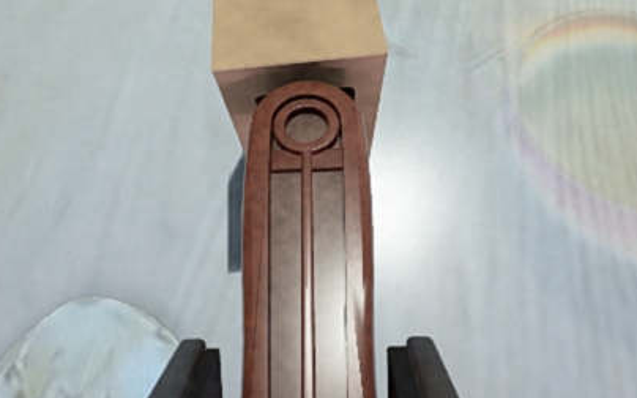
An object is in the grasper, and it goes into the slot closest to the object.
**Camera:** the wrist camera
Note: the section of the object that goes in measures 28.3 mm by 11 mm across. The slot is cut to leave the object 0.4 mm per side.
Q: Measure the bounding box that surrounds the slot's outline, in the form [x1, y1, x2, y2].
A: [253, 86, 355, 116]
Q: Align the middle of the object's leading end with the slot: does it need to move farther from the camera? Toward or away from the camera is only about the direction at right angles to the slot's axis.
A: Yes
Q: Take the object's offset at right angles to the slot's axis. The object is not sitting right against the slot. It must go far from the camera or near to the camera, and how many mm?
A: Far from the camera, by 14 mm.
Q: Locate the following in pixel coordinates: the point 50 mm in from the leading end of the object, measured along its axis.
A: (307, 285)
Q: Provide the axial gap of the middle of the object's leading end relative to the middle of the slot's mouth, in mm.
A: 5 mm
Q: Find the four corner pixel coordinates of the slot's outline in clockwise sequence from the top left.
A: (253, 96), (355, 86), (354, 106), (259, 116)
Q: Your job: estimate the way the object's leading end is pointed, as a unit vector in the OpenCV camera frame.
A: [-0.01, -0.78, 0.62]
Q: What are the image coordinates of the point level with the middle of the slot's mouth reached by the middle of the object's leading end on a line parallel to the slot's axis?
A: (305, 76)
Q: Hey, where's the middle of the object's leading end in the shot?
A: (306, 90)
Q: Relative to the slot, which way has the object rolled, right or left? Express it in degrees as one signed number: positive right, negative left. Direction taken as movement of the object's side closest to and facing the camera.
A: 0
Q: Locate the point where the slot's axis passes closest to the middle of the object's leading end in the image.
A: (307, 115)
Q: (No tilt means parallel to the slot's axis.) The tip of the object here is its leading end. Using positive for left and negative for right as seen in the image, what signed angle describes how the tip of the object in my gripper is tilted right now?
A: -4°
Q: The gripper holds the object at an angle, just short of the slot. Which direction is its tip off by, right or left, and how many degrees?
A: Right, 4 degrees
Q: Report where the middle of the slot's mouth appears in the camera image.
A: (305, 101)
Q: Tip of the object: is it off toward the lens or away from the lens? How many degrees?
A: Away from the lens, 8°
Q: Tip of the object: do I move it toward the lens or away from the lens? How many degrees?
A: Toward the lens, 8°
